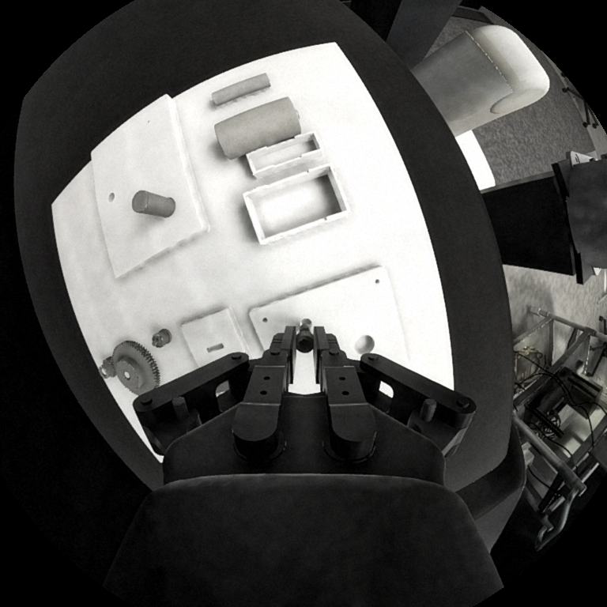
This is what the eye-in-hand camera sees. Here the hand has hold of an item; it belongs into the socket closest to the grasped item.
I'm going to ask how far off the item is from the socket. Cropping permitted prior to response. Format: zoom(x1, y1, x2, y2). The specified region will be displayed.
zoom(280, 290, 380, 390)
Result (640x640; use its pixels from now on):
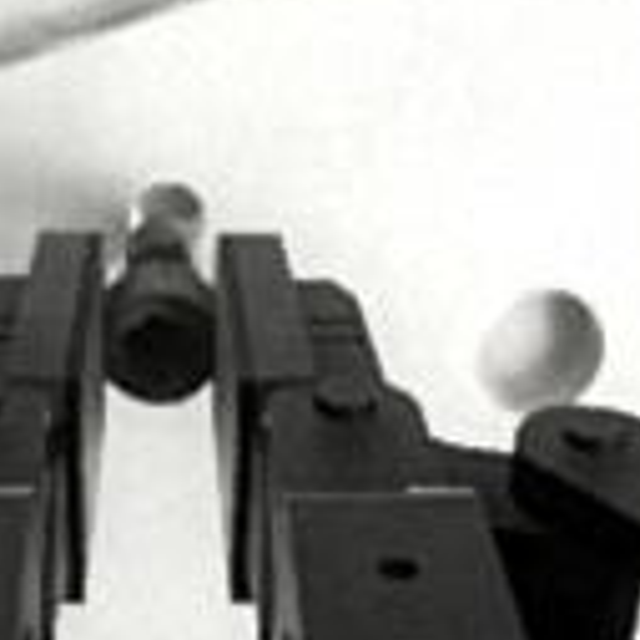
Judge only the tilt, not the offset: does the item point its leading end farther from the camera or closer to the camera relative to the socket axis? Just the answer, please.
closer
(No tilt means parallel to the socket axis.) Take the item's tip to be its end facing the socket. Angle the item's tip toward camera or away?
away
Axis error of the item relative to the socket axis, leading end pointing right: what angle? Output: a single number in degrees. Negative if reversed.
0
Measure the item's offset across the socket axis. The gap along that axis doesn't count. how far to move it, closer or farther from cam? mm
closer, 1.6 mm
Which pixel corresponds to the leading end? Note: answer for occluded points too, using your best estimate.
(164, 246)
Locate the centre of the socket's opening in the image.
(168, 218)
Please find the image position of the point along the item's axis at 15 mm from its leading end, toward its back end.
(161, 297)
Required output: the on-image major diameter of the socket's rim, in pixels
75
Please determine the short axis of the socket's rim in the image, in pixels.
71
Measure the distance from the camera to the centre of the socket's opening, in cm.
18.3 cm
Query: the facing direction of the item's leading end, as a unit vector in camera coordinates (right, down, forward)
[0.03, -0.27, 0.96]
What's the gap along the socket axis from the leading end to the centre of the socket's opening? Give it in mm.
5.9 mm
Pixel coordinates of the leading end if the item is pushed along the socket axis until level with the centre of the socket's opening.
(165, 230)
